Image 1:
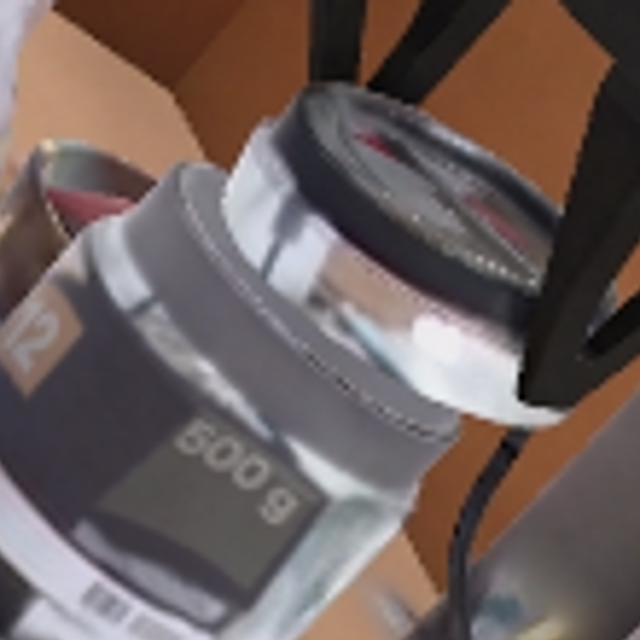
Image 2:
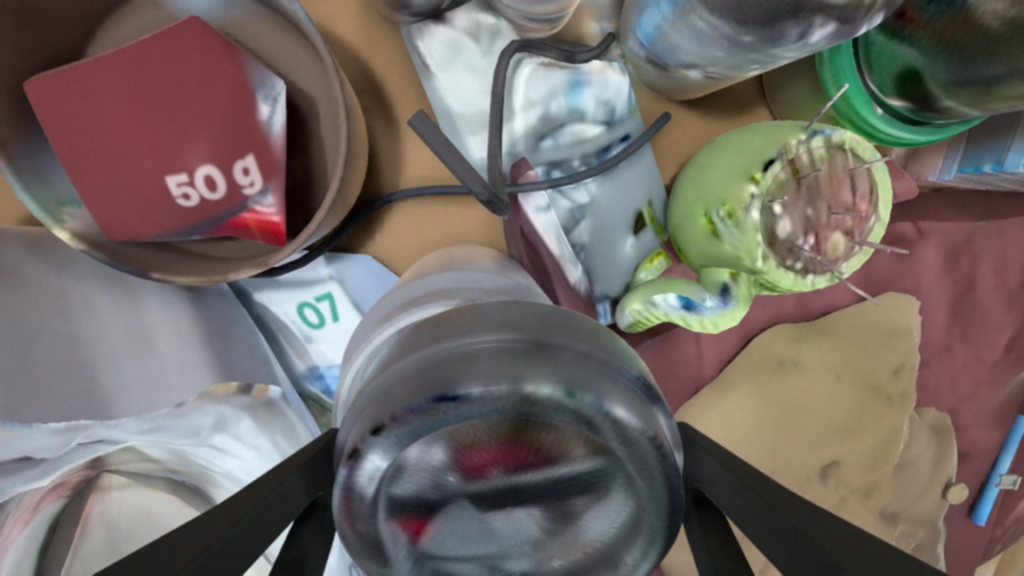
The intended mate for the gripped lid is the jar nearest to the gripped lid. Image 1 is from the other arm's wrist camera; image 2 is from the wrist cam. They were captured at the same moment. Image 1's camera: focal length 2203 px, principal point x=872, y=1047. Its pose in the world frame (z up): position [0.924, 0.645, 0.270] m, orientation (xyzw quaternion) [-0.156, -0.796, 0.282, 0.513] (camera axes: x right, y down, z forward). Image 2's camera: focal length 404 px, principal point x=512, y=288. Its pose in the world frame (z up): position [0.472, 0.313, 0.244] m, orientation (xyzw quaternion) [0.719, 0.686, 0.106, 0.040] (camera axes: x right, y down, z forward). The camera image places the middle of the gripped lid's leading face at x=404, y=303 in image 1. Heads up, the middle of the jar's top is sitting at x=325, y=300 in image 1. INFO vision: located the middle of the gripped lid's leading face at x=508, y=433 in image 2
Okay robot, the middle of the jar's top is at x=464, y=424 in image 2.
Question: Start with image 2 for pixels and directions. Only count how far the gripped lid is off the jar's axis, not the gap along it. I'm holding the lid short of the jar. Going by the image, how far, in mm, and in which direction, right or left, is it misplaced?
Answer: 12.9 mm, right
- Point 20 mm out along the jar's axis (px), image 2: x=463, y=465

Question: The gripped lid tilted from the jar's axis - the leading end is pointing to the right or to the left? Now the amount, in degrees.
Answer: Right, 5 deg
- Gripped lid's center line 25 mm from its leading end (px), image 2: x=509, y=515

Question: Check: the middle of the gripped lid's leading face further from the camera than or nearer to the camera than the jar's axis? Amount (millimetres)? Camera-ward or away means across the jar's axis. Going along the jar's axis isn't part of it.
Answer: Nearer, 4.0 mm

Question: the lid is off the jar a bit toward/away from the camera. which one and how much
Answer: toward, 4.0 mm
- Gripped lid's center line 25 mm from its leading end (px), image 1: x=458, y=206
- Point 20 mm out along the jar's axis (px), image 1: x=384, y=235
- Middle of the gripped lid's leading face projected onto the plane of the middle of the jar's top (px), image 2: x=505, y=409

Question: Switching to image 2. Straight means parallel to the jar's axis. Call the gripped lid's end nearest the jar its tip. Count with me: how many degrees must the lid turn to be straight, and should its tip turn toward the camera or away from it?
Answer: 12 degrees, away from the camera.

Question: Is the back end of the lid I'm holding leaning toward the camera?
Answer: No.
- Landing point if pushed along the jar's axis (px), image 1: x=364, y=347

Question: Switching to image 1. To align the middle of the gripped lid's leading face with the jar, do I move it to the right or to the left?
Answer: Left

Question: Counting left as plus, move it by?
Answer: 12.4 mm
